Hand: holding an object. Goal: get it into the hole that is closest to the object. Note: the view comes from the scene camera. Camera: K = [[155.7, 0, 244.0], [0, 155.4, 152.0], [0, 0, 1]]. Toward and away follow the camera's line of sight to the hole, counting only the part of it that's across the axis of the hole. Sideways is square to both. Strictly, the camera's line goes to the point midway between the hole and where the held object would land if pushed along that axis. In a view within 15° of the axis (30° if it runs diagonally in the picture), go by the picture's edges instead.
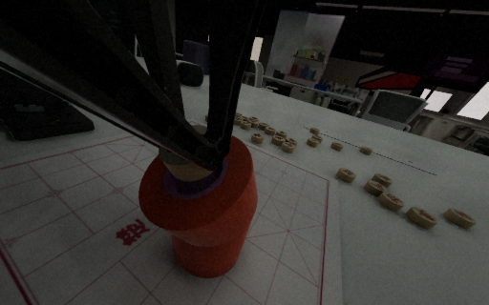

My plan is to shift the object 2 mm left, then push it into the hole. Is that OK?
Yes. It's already straight, so go ahead.
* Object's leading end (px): [196, 160]
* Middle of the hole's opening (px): [196, 168]
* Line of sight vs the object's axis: 45 degrees
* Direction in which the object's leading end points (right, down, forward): [0.10, 0.66, 0.74]
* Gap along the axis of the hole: 4 mm
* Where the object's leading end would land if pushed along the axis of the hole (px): [199, 165]
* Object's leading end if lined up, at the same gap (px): [192, 163]
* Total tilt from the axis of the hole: 2 degrees
